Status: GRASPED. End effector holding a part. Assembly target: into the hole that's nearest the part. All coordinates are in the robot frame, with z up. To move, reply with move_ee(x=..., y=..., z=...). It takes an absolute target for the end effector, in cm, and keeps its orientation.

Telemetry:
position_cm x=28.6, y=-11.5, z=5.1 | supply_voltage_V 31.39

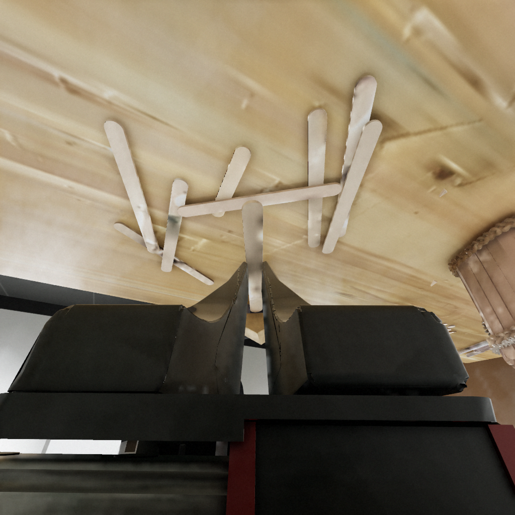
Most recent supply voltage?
31.39 V
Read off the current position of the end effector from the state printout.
x=28.6, y=-11.5, z=5.1
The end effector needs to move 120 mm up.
move_ee(x=28.6, y=-11.5, z=17.1)
